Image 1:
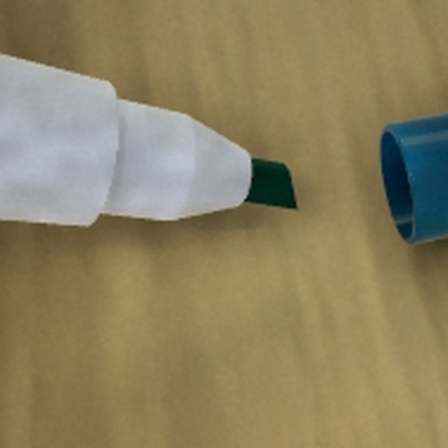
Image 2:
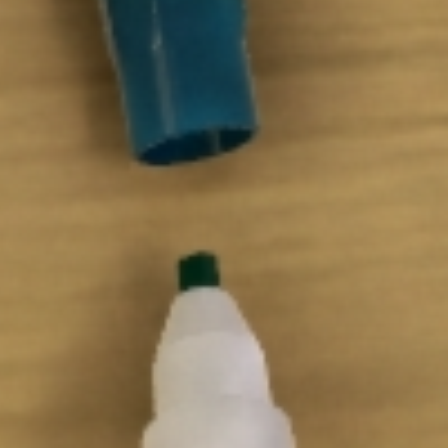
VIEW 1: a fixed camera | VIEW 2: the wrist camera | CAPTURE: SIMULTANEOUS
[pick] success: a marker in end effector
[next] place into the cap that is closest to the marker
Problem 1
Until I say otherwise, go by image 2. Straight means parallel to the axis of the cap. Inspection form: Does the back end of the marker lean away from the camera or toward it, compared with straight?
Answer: The back end leans 26° toward the camera.
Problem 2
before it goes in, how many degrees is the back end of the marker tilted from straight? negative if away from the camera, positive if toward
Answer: +26°
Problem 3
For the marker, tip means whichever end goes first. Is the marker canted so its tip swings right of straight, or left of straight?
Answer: Right
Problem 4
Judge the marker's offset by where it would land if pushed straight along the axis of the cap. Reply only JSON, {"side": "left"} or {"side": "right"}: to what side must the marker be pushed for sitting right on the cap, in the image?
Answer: {"side": "right"}
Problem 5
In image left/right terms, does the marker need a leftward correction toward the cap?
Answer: No
